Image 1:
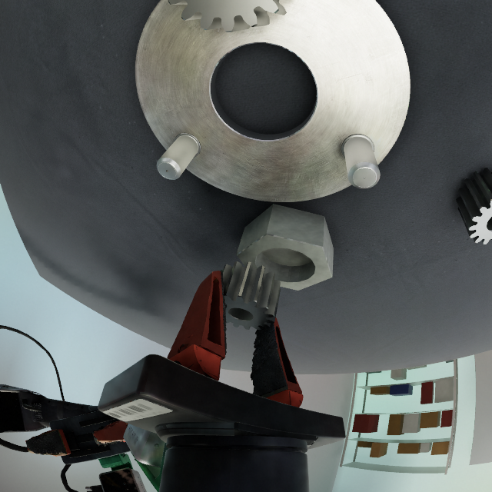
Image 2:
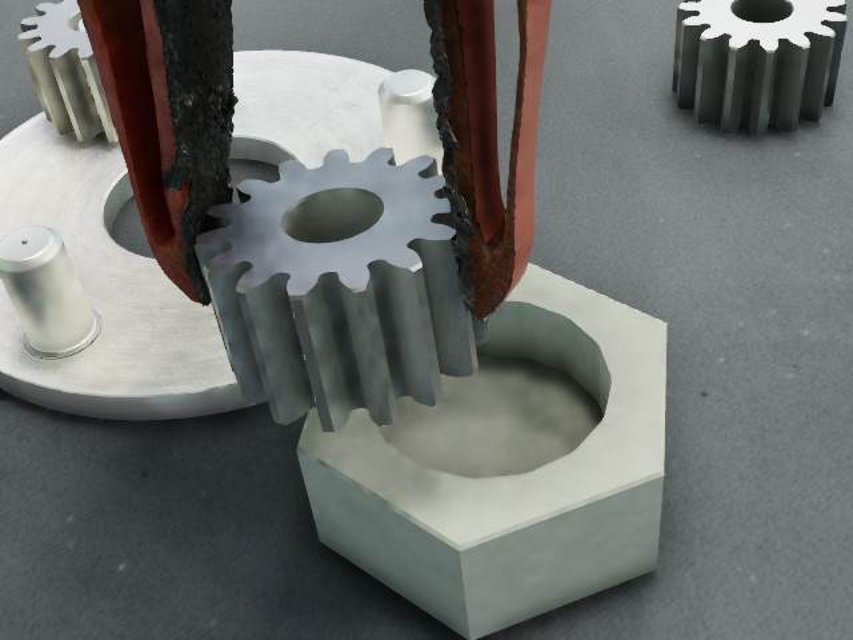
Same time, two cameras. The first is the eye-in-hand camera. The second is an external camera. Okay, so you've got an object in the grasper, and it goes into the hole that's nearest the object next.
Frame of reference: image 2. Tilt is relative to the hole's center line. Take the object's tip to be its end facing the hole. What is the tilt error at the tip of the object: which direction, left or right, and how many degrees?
Right, 2.0°
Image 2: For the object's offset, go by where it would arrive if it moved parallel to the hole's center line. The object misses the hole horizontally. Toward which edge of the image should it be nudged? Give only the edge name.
right
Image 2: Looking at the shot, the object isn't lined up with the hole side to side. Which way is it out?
Left
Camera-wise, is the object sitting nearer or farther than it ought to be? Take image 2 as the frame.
nearer
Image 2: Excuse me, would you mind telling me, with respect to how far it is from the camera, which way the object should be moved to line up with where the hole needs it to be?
Farther from the camera
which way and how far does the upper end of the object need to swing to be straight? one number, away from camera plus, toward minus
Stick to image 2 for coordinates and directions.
-7.0°
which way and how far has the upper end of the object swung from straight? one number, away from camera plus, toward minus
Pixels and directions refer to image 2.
+7.0°
